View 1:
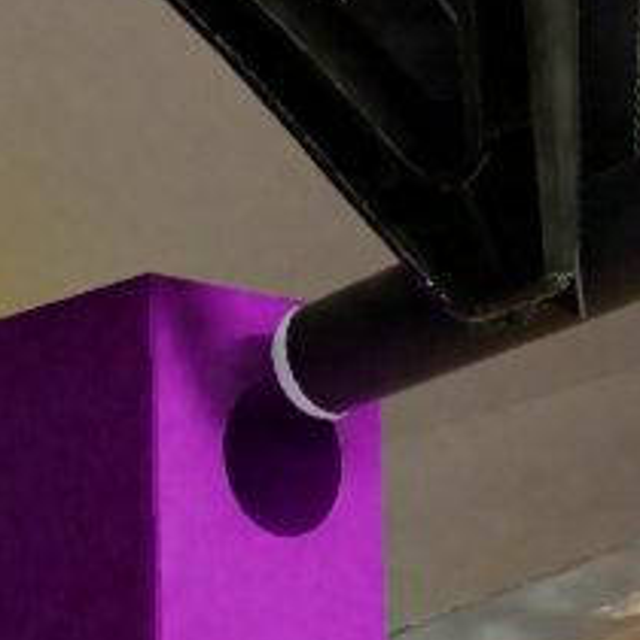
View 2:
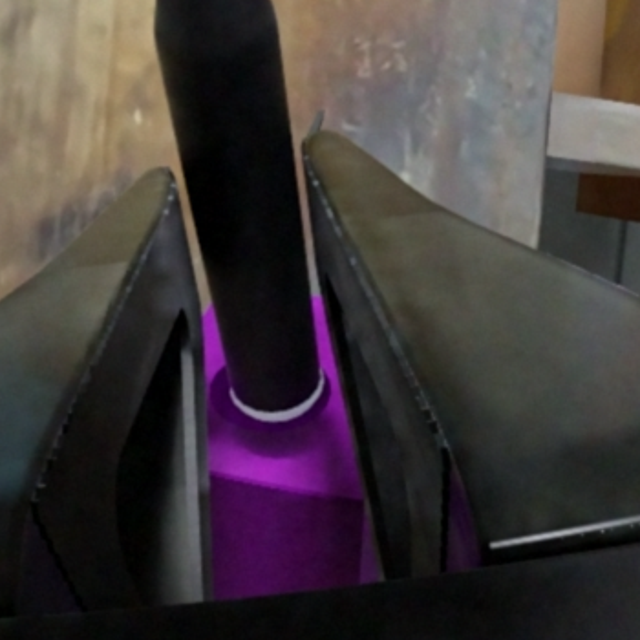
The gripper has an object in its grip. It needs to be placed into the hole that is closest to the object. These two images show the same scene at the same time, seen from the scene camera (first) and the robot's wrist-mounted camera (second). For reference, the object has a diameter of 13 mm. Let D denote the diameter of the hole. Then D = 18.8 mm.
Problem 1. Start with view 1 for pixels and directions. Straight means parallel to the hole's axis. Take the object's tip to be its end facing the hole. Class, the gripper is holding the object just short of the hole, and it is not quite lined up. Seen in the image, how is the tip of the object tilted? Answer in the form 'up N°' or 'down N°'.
down 8°
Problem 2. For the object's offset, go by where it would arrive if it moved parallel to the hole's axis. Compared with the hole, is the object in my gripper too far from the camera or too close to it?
It's too close to the camera.
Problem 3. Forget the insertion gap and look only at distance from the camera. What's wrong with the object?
Too close to the camera.
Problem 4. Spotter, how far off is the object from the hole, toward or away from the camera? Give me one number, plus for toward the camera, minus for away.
+1.9 mm
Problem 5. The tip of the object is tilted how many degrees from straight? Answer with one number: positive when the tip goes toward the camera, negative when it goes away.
+5°
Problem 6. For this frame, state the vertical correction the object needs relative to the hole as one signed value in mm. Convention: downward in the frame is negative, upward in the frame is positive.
-9.5 mm
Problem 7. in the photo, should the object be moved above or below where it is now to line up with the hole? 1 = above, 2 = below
2
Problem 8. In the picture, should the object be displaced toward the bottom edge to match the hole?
Yes
